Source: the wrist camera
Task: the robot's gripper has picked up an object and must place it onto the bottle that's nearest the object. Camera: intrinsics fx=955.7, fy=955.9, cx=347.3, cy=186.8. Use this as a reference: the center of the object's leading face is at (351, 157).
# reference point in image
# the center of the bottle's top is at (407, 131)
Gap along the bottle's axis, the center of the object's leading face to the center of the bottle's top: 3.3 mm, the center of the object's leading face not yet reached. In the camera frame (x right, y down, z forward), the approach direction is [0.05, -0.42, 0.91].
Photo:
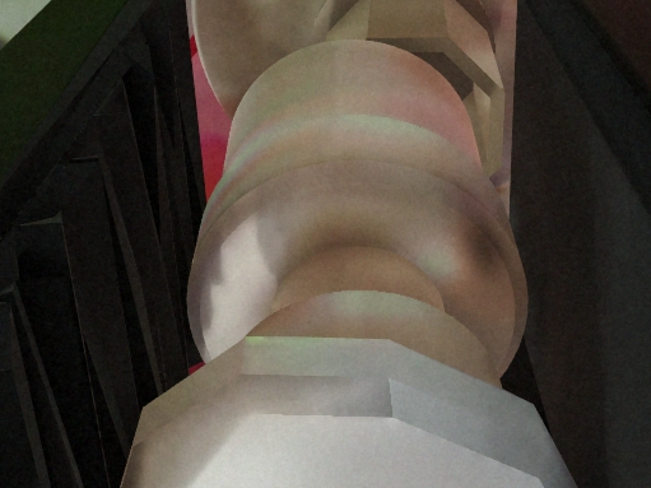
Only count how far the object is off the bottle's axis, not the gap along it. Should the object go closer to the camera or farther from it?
Closer

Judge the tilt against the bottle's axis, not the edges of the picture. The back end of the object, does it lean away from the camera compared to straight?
Yes

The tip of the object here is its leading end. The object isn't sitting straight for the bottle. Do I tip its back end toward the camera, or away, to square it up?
Toward

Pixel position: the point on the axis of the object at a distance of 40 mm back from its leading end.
(344, 459)

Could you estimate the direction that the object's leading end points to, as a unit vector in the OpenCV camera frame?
[0.01, -0.47, 0.88]

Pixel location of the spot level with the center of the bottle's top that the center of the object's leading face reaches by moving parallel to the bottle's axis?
(353, 144)

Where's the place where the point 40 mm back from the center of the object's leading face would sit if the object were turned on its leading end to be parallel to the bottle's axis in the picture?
(318, 428)
